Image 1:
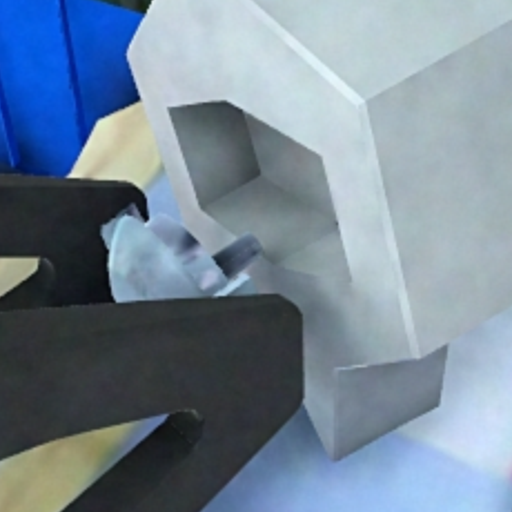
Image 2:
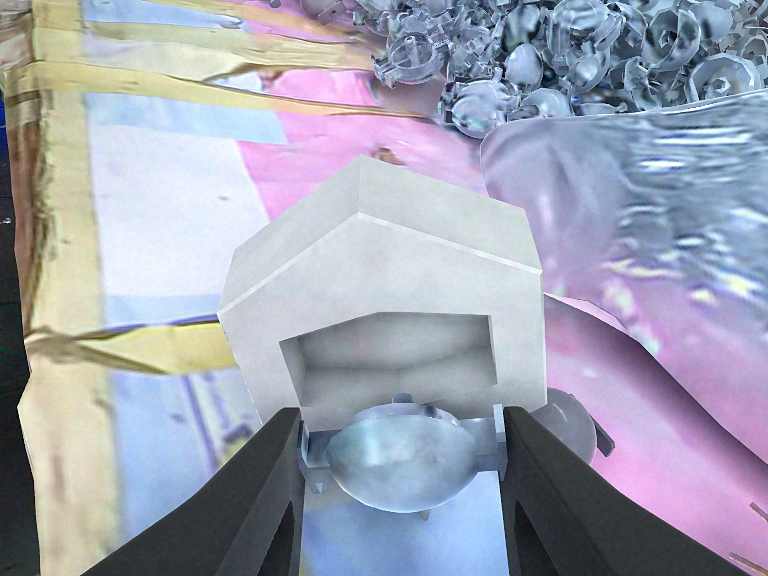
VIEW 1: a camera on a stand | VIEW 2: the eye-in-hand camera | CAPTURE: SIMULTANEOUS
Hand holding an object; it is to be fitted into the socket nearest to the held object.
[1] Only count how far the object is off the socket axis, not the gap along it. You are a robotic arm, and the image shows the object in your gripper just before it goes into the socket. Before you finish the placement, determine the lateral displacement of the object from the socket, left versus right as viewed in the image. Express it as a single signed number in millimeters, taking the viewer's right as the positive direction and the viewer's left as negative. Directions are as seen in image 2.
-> +1.9 mm

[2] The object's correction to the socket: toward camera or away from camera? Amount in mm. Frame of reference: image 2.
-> Toward camera, 6.3 mm.

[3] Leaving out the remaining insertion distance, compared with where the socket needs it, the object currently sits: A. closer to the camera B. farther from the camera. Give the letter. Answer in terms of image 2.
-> B

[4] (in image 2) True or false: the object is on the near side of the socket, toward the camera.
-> False

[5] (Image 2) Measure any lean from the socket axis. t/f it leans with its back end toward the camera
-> false
